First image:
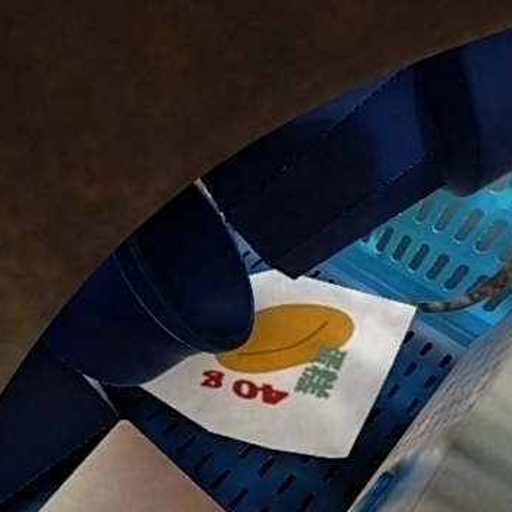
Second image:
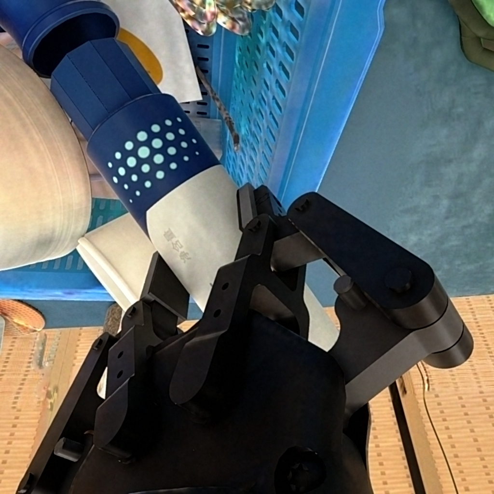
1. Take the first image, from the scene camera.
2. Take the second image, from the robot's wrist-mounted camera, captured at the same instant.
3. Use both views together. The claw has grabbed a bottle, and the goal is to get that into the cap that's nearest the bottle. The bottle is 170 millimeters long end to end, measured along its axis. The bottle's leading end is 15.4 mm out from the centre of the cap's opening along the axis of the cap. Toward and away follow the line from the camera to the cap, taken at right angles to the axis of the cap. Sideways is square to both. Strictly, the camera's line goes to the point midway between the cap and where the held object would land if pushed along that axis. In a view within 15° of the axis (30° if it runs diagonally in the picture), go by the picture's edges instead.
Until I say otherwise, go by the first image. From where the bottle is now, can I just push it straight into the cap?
Not yet. Tilt the bottle's rear end 8° down in the image, pivoting on its leading end. Move the bottle 6 mm down in the image. Then guide it straight in.
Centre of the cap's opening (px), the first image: (202, 251)
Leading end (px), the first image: (244, 190)
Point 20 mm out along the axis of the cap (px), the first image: (278, 208)
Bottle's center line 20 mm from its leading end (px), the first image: (333, 114)
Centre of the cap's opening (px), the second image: (76, 46)
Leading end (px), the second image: (92, 73)
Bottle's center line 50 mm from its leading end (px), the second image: (157, 162)
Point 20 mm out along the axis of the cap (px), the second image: (103, 85)
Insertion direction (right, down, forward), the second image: [-0.55, -0.81, -0.22]
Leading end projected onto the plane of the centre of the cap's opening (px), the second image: (70, 41)
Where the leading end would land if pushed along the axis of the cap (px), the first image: (186, 226)
